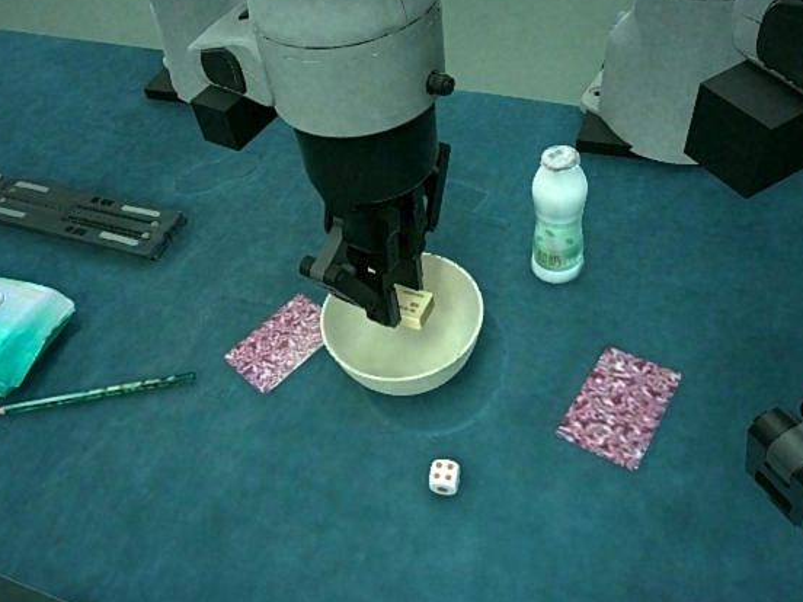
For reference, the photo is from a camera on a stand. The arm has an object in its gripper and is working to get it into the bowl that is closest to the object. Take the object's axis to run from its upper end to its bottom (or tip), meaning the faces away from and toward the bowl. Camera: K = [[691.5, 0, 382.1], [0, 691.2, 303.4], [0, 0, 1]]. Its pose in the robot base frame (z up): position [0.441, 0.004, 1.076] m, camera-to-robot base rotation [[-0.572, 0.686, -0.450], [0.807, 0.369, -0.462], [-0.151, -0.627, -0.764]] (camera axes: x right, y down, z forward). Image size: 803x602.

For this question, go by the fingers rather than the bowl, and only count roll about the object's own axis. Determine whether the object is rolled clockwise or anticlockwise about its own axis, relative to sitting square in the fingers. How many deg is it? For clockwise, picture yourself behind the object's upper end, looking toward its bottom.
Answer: 6° anticlockwise

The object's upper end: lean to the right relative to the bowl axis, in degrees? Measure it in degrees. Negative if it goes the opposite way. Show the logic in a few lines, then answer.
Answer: Bottom at [401, 310]
10 mm back along its center line: [399, 301]
If it were straight, that would be at [399, 301]
The difference has a component of 0.1 px to the left
At about 1.45 px/mm, that's 0.1 / 1.45 = 0.1 mm
Its upper end leans asin(0.1 / 10) = 1° that way, so its bottom points to the right
Answer: -1

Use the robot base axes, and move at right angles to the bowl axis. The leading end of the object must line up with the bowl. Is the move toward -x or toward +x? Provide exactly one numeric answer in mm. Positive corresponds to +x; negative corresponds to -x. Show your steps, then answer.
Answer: Move to the right ≈ -0.5 mm, along [-0.69, 0.72, 0.00]
Move away from the viewer ≈ 1.5 mm, along [-0.72, -0.69, 0.00]
x: -0.5 × -0.69 + 1.5 × -0.72 = -0.7 mm
Answer: -0.7

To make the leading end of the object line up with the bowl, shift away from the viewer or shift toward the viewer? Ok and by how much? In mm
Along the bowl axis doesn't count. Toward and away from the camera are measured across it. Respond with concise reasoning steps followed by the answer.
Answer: Bottom at [401, 310], bowl at [400, 311]
Gap along the axis ≈ 2.2 mm
Pushed straight in, it lands at [401, 312]
Its miss has a component of 1.7 px toward the viewer
Scale that way ≈ 1.1 px/mm
Offset = 1.7 / 1.1 = 1.5 mm
Answer: 1.5 mm away

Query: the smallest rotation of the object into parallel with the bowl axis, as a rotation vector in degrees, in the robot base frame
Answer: [-1, 1, 0]

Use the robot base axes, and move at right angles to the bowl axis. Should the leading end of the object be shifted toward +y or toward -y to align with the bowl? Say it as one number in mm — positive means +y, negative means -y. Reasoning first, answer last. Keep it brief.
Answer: Move to the right ≈ -0.5 mm, along [-0.69, 0.72, 0.00]
Move away from the viewer ≈ 1.5 mm, along [-0.72, -0.69, 0.00]
y: -0.5 × 0.72 + 1.5 × -0.69 = -1.4 mm
Answer: -1.4

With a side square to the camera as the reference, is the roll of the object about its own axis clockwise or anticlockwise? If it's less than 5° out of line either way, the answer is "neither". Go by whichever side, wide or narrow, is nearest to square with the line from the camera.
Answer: Clockwise

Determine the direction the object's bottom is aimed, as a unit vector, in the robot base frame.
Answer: [0.01, 0.02, -1.00]

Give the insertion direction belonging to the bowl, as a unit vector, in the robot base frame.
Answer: [0.00, 0.00, -1.00]

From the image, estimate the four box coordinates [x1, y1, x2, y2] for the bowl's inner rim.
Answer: [323, 253, 479, 377]

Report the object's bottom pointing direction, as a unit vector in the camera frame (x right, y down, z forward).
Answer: [0.16, 0.64, 0.75]
